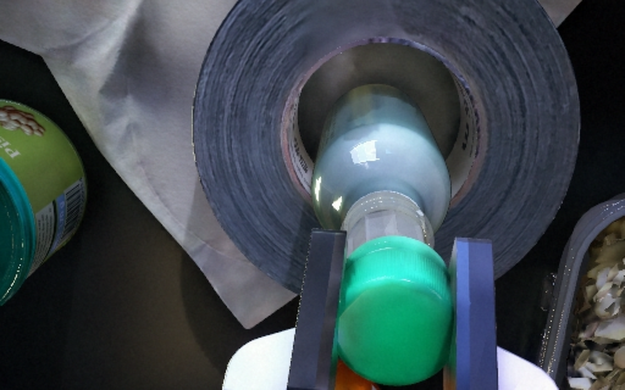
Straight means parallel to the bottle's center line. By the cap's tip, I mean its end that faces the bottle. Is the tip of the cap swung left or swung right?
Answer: It's swung right.
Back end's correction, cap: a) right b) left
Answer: a
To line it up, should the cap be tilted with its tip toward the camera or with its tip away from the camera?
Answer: Tilt it 3° with its tip away from the camera.
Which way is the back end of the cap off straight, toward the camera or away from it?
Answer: Away from the camera, by 3°.
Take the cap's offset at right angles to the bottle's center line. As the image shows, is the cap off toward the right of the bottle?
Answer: Yes
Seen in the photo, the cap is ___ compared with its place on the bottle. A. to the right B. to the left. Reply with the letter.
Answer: A
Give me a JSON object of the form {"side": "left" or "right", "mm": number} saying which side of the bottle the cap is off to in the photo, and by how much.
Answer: {"side": "right", "mm": 0.8}
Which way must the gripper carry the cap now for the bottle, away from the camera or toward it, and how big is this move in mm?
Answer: Away from the camera, 2.0 mm.
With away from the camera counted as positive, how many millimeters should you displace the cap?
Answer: 2.0 mm
